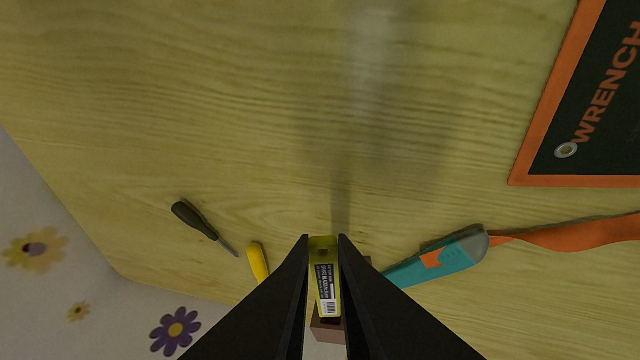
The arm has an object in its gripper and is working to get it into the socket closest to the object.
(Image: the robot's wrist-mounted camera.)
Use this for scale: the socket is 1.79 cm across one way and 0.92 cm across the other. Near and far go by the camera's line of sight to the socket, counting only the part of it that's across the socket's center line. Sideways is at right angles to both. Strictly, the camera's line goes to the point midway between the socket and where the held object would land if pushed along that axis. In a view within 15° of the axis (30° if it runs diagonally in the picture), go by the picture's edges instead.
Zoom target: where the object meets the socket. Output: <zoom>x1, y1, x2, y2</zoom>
<zoom>270, 240, 380, 350</zoom>
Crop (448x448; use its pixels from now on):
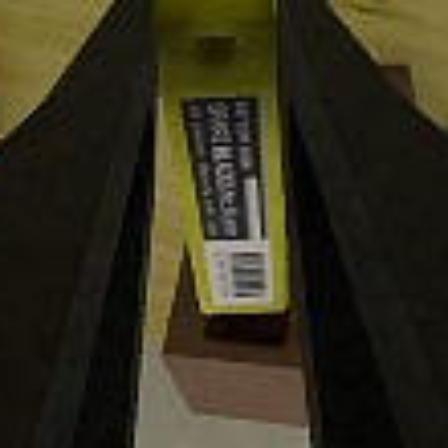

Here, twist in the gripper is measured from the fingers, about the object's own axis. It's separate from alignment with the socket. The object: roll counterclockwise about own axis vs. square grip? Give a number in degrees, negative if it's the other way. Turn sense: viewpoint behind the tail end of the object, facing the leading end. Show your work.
Across its leading end, its midline runs from (200, 293) to (286, 289)
Square in the fingers, that would run from (200, 292) to (286, 290)
So it's rolled about 1° counterclockwise
Answer: +1

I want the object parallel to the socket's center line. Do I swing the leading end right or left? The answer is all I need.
right

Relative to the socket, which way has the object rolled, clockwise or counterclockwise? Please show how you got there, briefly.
Across its leading end, its midline runs from (200, 293) to (286, 289)
Matched to the socket, that would run from (201, 284) to (286, 299)
So it's rolled about 11° counterclockwise
Answer: counterclockwise

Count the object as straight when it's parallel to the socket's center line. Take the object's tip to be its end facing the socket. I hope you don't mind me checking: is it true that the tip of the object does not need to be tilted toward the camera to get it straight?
No

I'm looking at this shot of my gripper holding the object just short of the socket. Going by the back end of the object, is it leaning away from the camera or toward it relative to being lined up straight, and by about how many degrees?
Toward the camera, 14°

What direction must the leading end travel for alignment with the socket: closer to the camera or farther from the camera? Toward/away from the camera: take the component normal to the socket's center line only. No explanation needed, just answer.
farther
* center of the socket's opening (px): (247, 320)
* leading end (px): (243, 291)
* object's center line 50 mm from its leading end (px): (232, 184)
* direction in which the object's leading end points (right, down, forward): [0.07, 0.74, 0.67]
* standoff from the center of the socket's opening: 18.4 mm
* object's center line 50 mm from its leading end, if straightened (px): (179, 133)
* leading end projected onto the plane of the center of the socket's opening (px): (262, 339)
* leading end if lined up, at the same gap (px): (227, 273)
